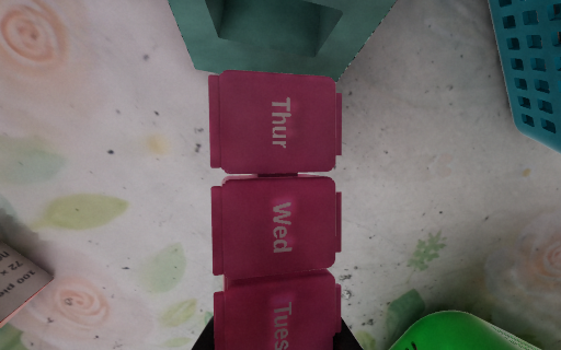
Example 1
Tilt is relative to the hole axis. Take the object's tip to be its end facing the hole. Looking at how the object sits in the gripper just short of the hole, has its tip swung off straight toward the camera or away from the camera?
Its tip has swung 9° toward the camera.
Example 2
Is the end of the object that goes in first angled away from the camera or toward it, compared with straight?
toward
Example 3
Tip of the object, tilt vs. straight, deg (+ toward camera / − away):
9°
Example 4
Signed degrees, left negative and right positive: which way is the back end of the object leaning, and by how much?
+10°
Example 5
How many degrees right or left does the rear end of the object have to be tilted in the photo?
10° left.
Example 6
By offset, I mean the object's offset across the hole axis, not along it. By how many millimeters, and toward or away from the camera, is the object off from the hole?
4.4 mm away from the camera.
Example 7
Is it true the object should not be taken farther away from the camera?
Yes
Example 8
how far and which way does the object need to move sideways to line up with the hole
3.8 mm left
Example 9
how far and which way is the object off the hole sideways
3.8 mm right
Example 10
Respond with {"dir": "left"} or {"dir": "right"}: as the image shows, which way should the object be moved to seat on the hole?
{"dir": "left"}
